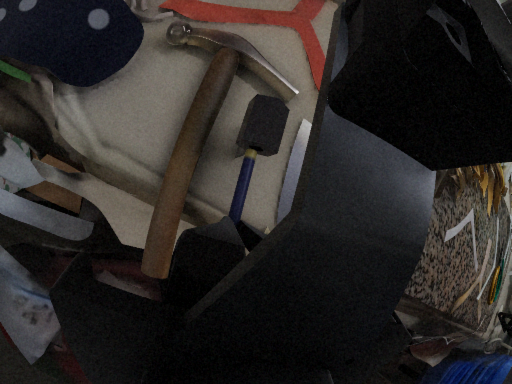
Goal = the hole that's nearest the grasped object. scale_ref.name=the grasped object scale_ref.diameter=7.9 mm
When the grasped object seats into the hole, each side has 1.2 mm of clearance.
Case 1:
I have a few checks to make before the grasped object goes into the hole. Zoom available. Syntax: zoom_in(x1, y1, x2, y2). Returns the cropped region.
zoom_in(200, 100, 300, 200)
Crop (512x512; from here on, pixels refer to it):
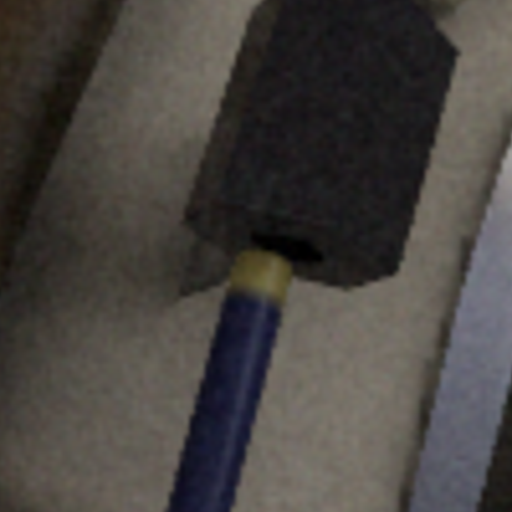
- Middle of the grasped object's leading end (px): (265, 259)
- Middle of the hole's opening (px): (286, 248)
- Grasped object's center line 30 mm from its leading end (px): (209, 472)
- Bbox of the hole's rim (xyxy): [250, 232, 323, 263]
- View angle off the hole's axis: 73.0°
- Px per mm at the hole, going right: 7.4
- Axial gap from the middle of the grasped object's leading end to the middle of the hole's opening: 3.2 mm
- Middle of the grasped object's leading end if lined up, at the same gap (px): (280, 270)
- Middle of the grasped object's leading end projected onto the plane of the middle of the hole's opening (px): (272, 238)

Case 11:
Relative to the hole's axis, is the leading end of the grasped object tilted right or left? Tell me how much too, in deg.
Left, 1.8°

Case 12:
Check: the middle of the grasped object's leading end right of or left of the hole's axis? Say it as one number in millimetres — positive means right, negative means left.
-2.3

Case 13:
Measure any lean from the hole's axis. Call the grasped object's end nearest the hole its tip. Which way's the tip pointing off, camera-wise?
Away from the camera.

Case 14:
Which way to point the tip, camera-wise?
Toward the camera.

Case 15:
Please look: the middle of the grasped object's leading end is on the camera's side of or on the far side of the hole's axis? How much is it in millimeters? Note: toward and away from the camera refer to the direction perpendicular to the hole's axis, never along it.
Unclear from this view: probably between 5.0 mm to the camera's side and 6.0 mm to the far side. I'd look again from closer, or from another side.
